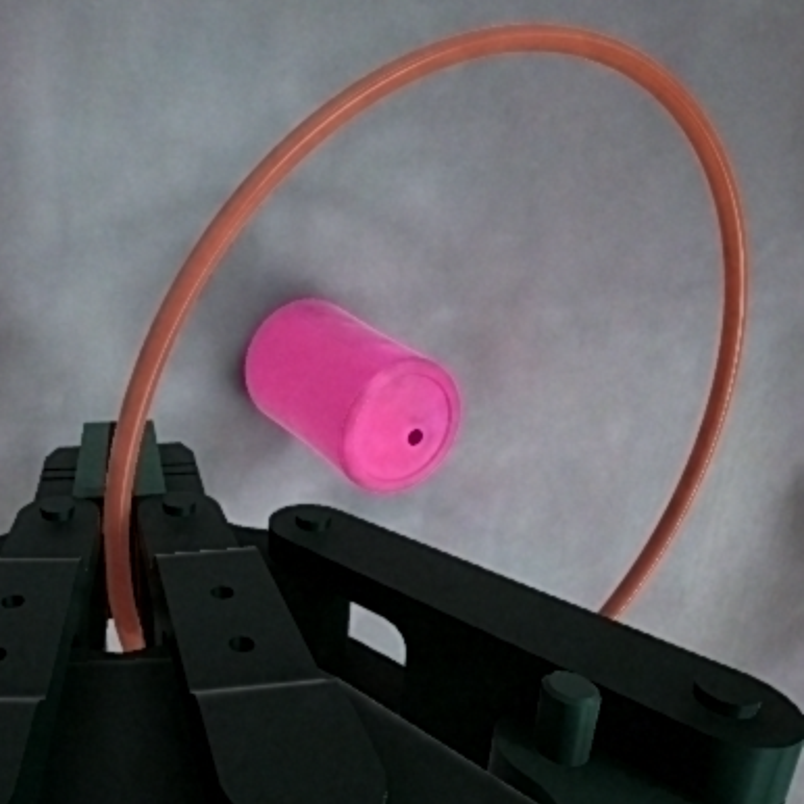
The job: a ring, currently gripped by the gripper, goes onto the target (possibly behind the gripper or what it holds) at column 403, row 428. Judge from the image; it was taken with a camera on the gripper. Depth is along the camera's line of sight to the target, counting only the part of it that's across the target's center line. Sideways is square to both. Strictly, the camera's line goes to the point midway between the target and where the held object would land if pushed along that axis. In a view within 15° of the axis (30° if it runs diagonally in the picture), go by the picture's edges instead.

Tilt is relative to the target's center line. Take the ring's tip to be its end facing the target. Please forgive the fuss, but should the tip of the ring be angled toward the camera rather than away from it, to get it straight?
No
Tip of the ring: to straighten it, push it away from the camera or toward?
Away
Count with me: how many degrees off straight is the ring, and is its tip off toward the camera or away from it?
5 degrees, toward the camera.
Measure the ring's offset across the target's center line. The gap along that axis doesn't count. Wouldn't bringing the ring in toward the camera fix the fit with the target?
Yes
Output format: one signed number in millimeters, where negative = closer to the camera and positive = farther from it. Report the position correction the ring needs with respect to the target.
-8.1
